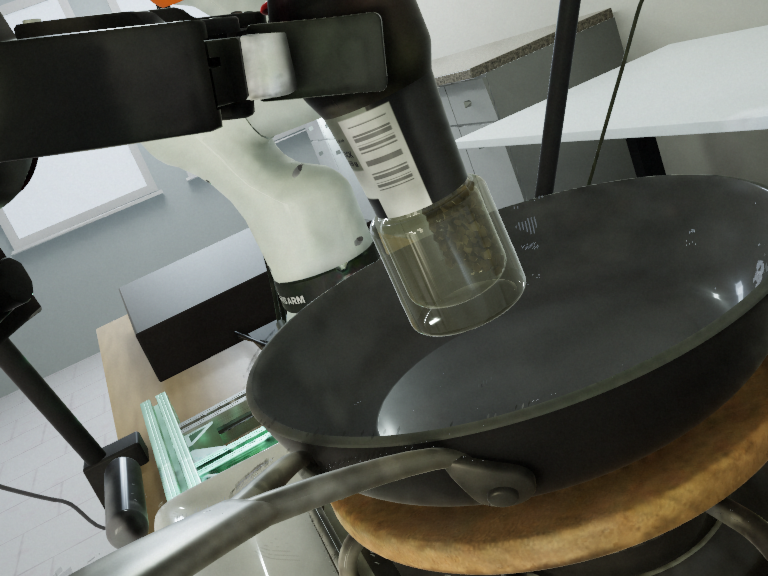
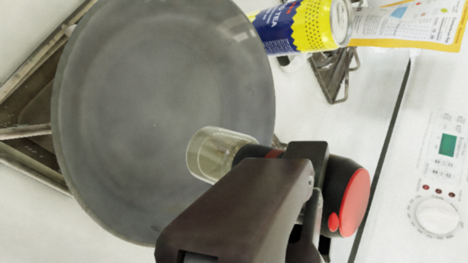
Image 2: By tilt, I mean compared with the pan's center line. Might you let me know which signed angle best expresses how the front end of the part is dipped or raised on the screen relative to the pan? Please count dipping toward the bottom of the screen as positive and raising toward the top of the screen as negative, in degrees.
-5°
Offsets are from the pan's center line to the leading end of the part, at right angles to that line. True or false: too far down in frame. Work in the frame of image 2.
True
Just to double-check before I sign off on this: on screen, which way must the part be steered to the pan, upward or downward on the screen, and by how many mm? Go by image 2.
Upward, 27.0 mm
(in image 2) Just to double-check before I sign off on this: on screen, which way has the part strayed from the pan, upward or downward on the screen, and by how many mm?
Downward, 27.0 mm
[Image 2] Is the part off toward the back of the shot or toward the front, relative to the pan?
Toward the back
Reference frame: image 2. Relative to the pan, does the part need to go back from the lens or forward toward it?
Forward toward the lens, 6.7 mm.
